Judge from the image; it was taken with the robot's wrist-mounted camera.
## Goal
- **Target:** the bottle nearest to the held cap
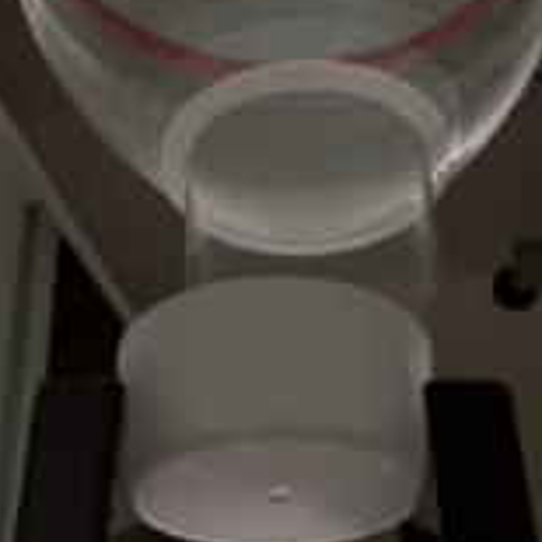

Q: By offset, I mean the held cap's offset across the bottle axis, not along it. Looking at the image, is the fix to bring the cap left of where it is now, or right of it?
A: The fix is to bring it right.
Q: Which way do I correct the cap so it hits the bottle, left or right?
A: right
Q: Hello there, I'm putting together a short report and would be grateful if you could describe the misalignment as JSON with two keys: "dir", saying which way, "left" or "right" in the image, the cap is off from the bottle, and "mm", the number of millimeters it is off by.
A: {"dir": "left", "mm": 3.6}
